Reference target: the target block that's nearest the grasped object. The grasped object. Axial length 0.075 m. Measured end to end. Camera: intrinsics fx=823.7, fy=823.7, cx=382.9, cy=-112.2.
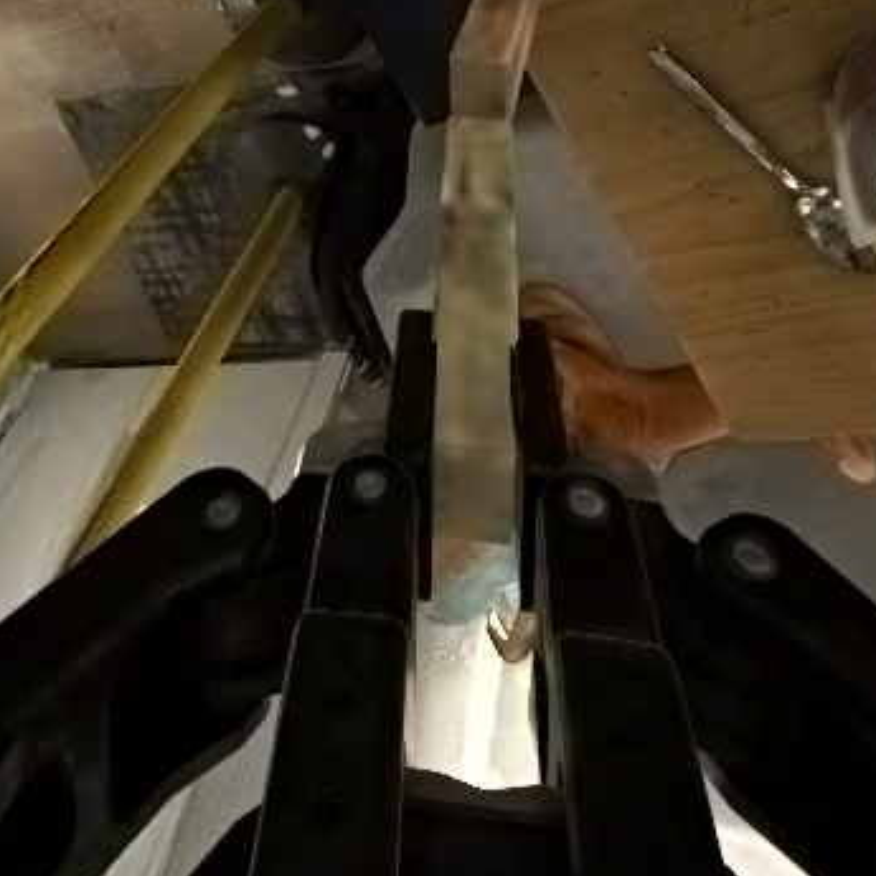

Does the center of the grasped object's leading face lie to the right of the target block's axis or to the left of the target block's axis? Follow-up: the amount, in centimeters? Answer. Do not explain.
right, 0.38 cm
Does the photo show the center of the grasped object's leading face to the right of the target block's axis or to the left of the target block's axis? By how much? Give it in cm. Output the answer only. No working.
right, 0.38 cm
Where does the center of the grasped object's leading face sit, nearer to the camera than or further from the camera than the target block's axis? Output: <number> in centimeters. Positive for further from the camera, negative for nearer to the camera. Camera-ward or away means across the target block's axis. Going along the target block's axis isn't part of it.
0.16
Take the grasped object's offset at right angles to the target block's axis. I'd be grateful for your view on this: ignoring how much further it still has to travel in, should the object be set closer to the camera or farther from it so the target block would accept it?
closer
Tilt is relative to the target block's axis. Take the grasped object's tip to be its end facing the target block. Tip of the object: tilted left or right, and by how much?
Left by 11°
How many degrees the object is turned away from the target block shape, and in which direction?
3° clockwise
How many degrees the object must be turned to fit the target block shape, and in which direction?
3° counterclockwise
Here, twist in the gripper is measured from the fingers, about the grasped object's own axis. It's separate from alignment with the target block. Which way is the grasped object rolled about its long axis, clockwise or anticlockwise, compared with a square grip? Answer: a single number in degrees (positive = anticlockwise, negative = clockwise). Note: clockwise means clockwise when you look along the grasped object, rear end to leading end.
-1
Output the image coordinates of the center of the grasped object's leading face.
(476, 158)
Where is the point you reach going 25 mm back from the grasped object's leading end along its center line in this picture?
(475, 241)
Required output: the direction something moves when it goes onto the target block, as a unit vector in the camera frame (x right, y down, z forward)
[0.29, -0.36, 0.89]
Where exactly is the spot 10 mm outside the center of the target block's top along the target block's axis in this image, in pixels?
(470, 124)
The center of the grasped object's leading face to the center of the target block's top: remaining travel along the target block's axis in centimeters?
1.91 cm
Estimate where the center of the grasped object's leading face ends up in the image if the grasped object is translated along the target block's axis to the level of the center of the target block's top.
(490, 110)
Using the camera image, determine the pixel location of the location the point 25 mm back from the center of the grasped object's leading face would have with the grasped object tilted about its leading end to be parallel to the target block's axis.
(454, 235)
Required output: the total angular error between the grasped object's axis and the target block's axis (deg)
11 degrees
